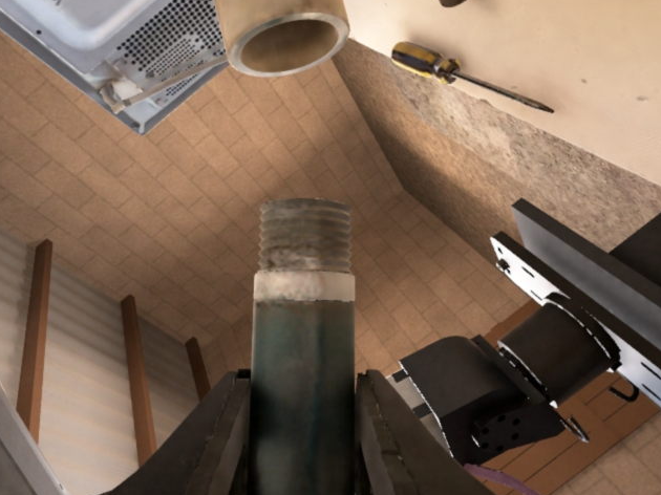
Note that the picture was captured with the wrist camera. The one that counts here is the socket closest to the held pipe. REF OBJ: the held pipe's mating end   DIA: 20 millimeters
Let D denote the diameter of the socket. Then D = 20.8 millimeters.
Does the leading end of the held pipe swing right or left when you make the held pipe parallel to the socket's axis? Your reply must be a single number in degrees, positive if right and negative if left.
-15
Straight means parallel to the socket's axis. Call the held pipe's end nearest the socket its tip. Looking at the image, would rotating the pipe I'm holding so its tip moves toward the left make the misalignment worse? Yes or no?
No
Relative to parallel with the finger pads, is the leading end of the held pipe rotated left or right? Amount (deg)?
0°
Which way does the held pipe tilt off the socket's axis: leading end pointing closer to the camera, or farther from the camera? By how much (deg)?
Farther, 6°
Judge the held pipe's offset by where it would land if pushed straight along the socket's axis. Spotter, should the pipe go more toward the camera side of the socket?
Yes
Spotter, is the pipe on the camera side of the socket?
No
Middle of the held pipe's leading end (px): (306, 208)
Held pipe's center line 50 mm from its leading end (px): (301, 453)
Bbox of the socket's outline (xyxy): [241, 20, 336, 71]
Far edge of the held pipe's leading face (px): (308, 217)
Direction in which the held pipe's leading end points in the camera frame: [0.02, -0.99, 0.17]
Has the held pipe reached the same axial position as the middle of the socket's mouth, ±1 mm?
No
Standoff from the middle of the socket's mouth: 34.6 mm
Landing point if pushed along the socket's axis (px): (268, 59)
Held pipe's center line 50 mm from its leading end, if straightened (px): (363, 439)
